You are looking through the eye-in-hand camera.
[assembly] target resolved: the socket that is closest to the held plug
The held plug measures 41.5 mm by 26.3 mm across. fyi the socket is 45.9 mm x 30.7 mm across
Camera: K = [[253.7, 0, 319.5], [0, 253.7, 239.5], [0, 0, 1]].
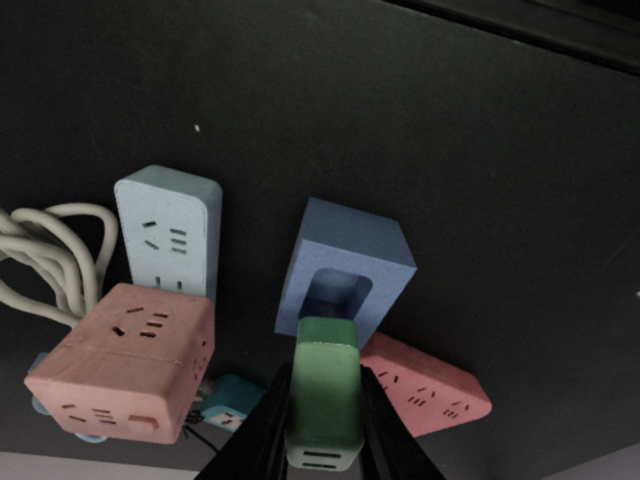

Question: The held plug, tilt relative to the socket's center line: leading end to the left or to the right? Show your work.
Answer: Leading end at [327, 312]
50 mm back along its center line: [322, 423]
If it were straight, that would be at [325, 419]
The difference has a component of 3.4 px to the left
At about 2.62 px/mm, that's 3.4 / 2.62 = 1.3 mm
Its back end leans asin(1.3 / 50) = 1° that way, so its leading end points to the right
Final answer: Right
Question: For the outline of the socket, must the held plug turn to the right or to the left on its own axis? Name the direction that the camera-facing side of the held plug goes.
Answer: Right
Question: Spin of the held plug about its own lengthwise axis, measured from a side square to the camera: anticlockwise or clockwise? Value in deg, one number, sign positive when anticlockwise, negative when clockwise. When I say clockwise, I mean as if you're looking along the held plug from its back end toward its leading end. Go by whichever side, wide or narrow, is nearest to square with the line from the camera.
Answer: -3
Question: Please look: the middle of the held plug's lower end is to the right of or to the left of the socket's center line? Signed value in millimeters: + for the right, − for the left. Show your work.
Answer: Leading end at [327, 312], socket at [333, 302]
Gap along the axis ≈ 2.8 mm
Pushed straight in, it lands at [327, 308]
Its miss has a component of 5.8 px to the left
Scale that way ≈ 1.85 px/mm
Offset = 5.8 / 1.85 = 3.1 mm
Final answer: -3.1
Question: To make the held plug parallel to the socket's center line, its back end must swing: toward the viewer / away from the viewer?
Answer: Toward
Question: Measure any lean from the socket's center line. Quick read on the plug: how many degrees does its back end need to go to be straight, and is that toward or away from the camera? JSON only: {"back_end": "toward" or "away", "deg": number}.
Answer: {"back_end": "toward", "deg": 4}
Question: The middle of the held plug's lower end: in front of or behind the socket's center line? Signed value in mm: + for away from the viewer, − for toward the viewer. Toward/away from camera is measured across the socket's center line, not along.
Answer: 4.8
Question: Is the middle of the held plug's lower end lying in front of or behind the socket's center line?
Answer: Behind
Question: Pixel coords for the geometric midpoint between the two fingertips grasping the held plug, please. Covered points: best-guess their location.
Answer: [325, 376]
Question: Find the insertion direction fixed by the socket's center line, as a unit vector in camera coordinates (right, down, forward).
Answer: [0.03, -0.58, 0.82]
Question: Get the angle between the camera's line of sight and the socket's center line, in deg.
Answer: 49°
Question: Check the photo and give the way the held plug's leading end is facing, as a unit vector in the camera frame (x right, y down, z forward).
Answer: [0.06, -0.64, 0.77]
